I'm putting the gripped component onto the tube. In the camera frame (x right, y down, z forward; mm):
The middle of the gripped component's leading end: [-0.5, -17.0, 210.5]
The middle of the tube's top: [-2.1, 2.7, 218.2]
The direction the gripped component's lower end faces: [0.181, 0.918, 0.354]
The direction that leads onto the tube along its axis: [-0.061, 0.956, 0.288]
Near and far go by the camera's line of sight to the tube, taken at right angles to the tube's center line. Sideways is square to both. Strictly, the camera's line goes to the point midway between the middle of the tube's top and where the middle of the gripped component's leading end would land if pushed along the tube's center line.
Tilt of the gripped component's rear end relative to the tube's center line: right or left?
Left
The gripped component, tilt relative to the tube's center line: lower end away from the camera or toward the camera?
Away
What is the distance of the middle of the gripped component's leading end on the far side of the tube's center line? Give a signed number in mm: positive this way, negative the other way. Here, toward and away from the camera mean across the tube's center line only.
-1.7
